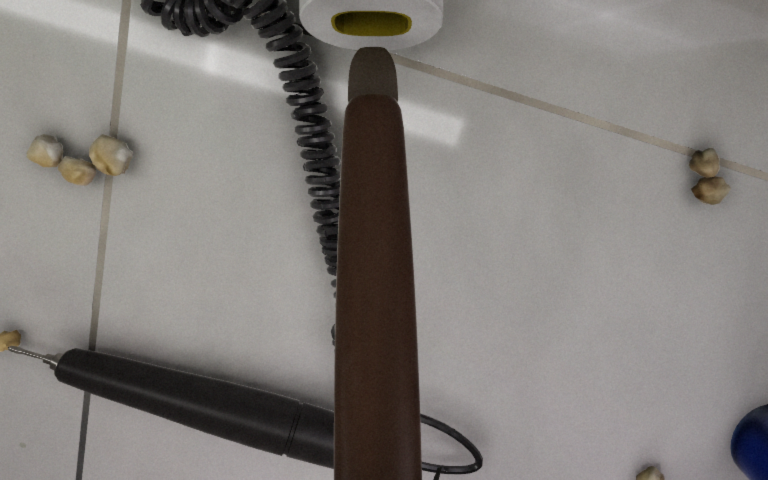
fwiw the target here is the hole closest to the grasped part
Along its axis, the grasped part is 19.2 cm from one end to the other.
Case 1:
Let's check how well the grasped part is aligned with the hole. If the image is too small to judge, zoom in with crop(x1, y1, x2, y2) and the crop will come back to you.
crop(220, 0, 510, 290)
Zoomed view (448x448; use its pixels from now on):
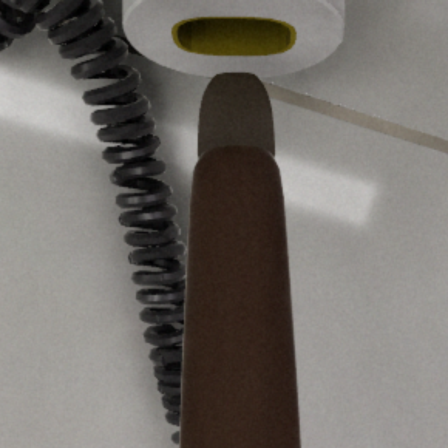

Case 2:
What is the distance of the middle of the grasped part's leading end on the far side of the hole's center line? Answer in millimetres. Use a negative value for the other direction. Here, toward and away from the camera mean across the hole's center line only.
4

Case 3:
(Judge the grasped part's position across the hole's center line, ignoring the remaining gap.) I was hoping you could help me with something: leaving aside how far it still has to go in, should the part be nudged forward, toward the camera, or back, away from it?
forward
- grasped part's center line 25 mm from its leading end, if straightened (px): (234,196)

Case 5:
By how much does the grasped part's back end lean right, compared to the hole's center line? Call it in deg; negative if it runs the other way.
0.8
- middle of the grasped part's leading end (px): (235,74)
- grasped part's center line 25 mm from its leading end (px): (236,169)
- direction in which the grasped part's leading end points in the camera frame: [-0.02, -0.90, 0.43]
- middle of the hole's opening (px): (234,37)
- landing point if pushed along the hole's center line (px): (235,46)
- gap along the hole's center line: 6 mm

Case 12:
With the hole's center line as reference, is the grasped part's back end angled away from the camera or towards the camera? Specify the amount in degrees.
26.9 degrees towards

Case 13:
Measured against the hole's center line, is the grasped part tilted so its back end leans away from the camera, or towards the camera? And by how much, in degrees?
26.9 degrees towards
